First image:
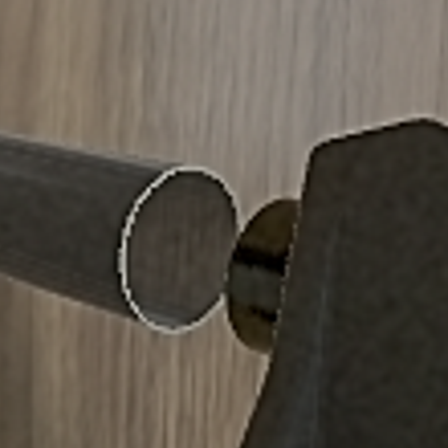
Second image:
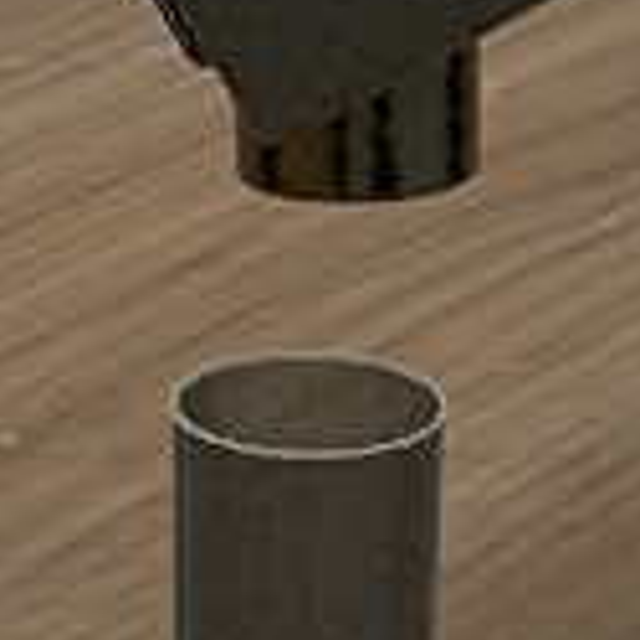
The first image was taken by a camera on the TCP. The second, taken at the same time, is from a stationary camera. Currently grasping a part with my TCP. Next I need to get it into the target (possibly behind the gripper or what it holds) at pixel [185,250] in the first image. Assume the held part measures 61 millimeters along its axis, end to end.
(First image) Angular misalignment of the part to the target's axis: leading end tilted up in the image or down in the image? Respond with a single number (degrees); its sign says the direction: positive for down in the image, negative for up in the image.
0
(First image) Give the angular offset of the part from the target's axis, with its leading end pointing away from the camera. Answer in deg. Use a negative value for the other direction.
-3
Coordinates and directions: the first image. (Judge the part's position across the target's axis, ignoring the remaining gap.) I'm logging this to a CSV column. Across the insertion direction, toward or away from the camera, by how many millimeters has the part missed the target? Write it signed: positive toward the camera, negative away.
4.2
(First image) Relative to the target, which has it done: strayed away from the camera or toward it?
toward
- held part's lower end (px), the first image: (274, 275)
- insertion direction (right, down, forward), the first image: [-0.85, -0.13, 0.51]
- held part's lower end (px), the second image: (357, 174)
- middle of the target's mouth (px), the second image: (308, 400)
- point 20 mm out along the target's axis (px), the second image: (313, 118)
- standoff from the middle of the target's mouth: 17.1 mm
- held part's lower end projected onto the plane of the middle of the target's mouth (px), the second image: (351, 418)
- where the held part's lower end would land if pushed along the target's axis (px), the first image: (159, 246)
